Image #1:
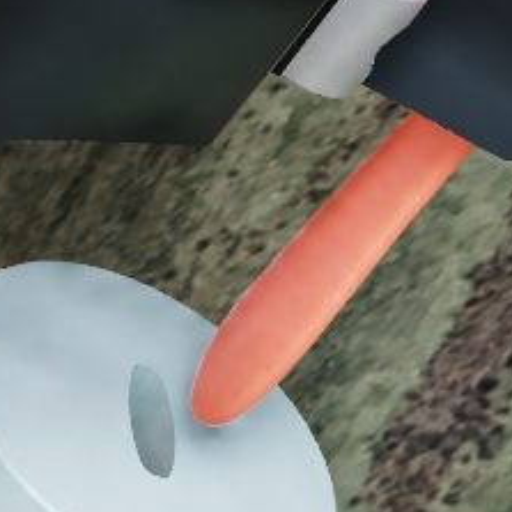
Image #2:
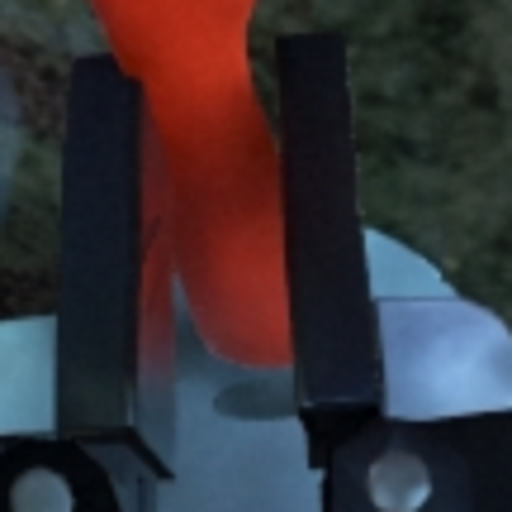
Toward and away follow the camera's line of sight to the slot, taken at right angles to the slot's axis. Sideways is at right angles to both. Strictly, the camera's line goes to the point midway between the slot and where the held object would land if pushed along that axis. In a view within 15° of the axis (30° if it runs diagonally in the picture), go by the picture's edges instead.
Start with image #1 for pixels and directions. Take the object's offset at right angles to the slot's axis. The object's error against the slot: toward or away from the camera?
Away

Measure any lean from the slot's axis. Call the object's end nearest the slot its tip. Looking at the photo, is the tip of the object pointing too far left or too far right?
It's pointing too far left.

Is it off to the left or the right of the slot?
right

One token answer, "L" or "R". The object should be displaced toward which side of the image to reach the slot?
L

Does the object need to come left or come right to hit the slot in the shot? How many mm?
Left, 4 mm
